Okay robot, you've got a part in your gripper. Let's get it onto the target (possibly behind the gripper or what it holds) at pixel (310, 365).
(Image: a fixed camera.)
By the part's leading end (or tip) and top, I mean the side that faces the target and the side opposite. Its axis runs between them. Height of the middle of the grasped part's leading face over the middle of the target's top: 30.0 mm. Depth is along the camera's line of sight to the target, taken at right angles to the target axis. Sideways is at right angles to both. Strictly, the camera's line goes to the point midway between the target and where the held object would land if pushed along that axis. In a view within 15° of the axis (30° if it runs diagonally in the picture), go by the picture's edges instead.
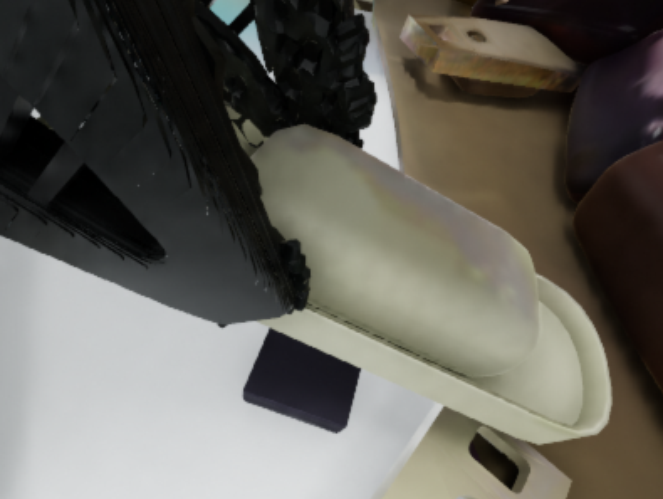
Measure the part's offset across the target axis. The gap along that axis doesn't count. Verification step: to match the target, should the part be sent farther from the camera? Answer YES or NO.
NO
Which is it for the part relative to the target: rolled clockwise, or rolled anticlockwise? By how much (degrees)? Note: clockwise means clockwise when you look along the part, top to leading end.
clockwise, 0.6°
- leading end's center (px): [338, 271]
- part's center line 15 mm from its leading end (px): [377, 207]
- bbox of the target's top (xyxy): [240, 307, 369, 429]
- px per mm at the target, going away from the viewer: 3.5
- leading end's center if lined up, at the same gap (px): [344, 295]
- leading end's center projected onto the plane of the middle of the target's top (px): [306, 347]
